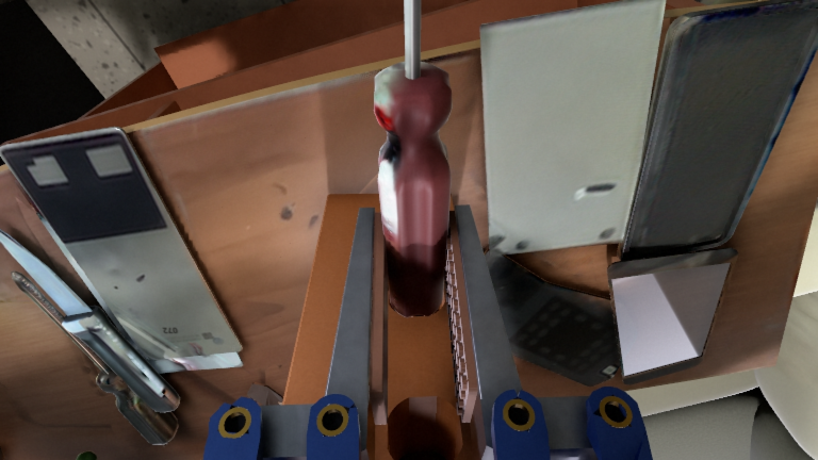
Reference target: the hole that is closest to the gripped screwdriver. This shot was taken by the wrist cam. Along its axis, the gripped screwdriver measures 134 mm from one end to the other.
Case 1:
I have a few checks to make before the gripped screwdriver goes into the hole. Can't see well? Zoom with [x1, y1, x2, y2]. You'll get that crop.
[240, 20, 570, 350]
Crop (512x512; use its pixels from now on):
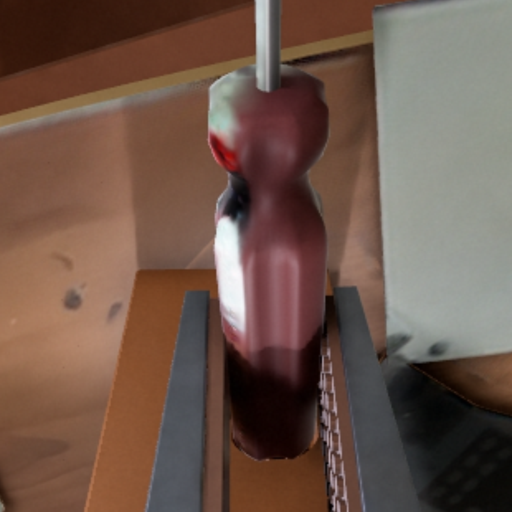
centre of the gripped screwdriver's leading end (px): (274, 428)
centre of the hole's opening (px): (275, 425)
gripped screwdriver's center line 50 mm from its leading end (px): (272, 263)
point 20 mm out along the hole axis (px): (275, 362)
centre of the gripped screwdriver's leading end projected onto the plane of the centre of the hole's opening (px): (273, 463)
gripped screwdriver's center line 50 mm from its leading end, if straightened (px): (276, 228)
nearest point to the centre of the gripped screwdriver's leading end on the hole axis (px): (275, 390)
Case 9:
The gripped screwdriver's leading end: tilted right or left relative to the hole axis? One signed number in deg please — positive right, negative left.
+1
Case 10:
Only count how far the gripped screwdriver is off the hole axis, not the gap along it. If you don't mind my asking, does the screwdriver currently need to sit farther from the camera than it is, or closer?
farther
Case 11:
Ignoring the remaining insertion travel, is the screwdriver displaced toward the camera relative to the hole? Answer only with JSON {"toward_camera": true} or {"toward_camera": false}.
{"toward_camera": true}
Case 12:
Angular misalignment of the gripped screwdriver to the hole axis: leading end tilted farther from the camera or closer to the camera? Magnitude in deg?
farther, 12 degrees
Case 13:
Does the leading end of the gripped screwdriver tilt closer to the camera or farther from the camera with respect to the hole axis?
farther
